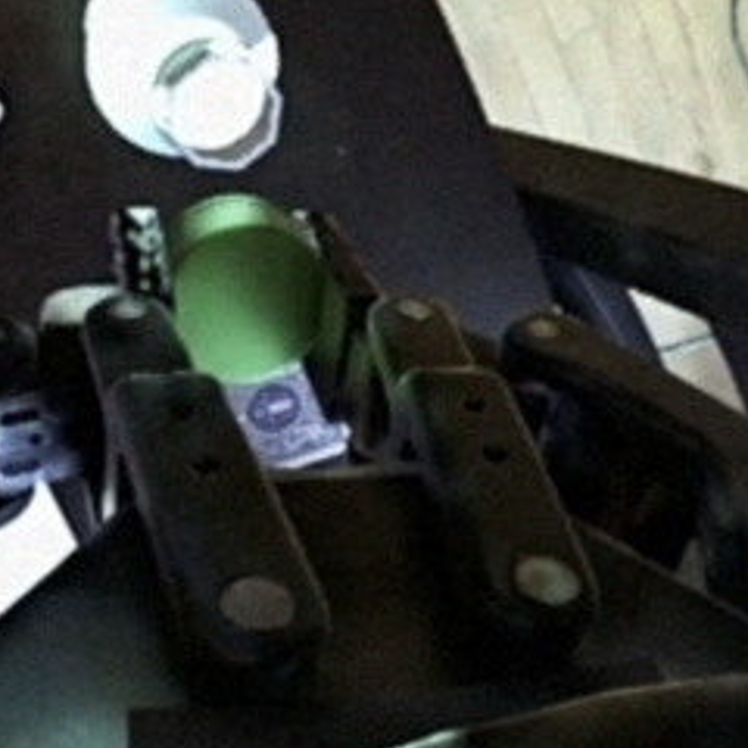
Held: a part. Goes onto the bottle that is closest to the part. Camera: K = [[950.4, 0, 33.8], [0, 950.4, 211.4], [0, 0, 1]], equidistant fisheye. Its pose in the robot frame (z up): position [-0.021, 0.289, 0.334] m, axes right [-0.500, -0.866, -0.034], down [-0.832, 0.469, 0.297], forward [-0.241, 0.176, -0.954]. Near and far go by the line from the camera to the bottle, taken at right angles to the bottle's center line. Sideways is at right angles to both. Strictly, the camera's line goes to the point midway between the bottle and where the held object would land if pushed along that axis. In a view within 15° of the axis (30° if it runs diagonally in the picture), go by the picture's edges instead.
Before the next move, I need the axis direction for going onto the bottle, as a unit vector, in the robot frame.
[0.00, 0.00, -1.00]
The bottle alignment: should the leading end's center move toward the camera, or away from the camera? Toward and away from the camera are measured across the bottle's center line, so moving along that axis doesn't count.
toward
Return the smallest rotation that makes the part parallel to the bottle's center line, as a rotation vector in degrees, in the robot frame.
[0, 0, 0]
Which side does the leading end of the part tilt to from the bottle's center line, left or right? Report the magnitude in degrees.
0 deg
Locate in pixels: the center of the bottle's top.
(224, 114)
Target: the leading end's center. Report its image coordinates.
(229, 272)
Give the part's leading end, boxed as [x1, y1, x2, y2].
[149, 195, 307, 345]
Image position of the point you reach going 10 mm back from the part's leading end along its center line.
(239, 294)
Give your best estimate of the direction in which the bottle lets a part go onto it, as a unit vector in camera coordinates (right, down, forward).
[0.03, -0.30, 0.95]
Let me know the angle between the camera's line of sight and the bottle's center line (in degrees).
15
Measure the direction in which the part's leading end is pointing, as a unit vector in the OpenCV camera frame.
[0.03, -0.29, 0.96]
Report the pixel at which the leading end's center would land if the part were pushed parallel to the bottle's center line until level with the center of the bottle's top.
(210, 229)
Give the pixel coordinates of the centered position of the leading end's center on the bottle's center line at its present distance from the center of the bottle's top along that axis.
(247, 142)
